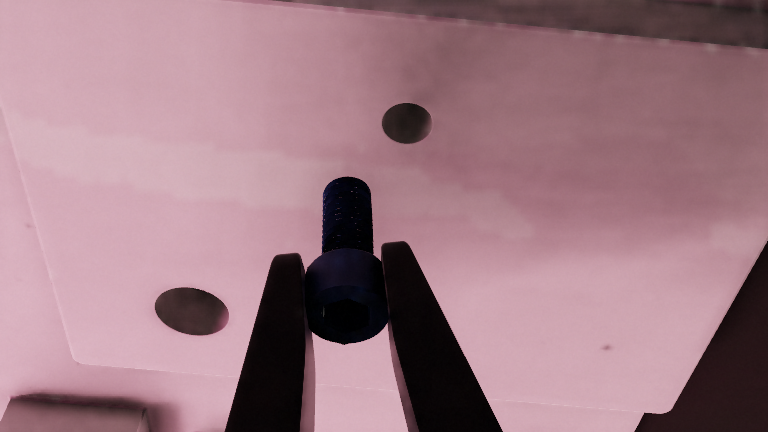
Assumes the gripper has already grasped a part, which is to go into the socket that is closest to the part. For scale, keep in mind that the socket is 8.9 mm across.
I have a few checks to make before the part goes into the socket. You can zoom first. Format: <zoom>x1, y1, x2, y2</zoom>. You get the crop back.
<zoom>200, 50, 530, 380</zoom>
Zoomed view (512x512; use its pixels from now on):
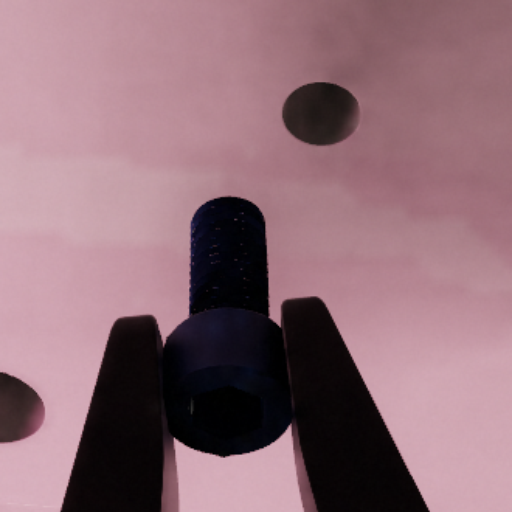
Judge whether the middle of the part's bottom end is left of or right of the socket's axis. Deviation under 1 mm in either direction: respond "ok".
left
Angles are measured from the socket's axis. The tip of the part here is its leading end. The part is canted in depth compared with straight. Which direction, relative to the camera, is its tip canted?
Away from the camera
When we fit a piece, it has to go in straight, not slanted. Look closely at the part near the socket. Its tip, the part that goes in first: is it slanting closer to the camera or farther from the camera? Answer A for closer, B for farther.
B
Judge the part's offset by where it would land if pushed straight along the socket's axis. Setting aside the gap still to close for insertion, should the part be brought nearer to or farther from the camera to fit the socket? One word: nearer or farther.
nearer
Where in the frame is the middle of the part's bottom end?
(227, 222)
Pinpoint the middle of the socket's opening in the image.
(321, 115)
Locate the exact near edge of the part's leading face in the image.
(229, 192)
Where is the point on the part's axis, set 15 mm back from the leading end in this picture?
(228, 314)
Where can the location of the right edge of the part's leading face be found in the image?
(265, 223)
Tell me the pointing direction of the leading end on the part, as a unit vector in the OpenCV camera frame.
[-0.04, -0.65, 0.76]
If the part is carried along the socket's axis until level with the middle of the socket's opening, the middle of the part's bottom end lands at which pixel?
(237, 139)
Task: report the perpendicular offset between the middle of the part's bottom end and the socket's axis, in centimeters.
1.07
